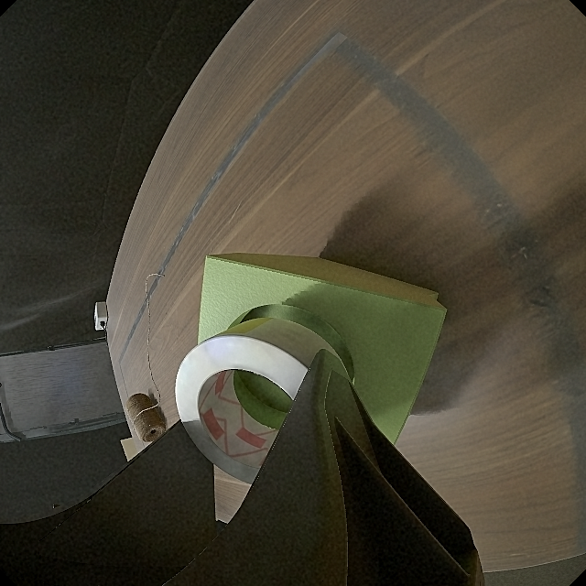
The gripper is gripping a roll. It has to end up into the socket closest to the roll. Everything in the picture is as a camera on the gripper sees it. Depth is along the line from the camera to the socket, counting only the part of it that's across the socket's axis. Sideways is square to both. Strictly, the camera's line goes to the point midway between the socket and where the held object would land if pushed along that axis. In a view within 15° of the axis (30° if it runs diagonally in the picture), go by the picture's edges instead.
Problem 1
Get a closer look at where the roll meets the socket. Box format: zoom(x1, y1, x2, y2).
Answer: zoom(160, 240, 430, 510)
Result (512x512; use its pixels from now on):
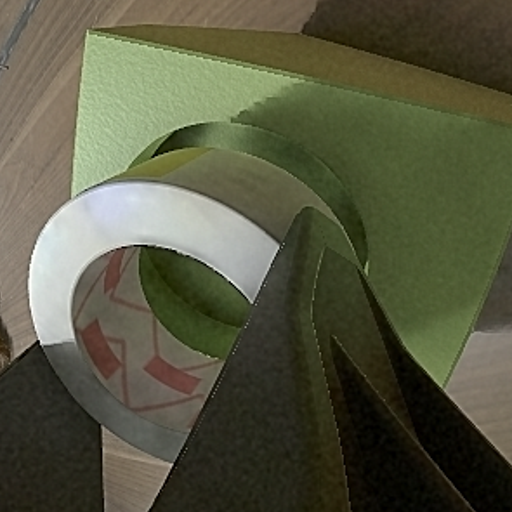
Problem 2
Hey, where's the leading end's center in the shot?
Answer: (219, 286)
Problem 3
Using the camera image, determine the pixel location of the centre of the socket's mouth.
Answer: (230, 255)
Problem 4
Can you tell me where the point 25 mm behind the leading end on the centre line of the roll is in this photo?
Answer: (172, 340)
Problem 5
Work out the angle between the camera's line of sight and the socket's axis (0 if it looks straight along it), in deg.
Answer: 32 degrees
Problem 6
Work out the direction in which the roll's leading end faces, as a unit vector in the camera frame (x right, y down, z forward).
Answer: [0.31, -0.12, 0.94]
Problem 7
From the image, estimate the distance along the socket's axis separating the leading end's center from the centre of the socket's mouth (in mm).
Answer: 10.0 mm
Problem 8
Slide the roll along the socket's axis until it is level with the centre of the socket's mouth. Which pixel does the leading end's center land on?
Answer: (231, 267)
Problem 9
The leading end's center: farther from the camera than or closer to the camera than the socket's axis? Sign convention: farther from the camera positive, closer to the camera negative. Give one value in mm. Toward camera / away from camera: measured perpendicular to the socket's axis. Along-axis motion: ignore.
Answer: +2.7
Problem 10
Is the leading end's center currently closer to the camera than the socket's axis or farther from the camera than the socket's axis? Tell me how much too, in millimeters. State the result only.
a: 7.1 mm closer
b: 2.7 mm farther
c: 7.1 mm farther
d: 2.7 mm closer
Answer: b
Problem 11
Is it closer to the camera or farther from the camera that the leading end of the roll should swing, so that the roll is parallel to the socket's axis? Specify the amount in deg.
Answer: 0 degrees
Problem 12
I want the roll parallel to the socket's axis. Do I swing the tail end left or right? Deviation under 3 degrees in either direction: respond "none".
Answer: Right
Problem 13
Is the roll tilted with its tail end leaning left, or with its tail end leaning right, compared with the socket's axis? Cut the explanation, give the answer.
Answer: Left
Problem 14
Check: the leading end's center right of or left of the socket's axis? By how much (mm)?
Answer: Right, 1.8 mm
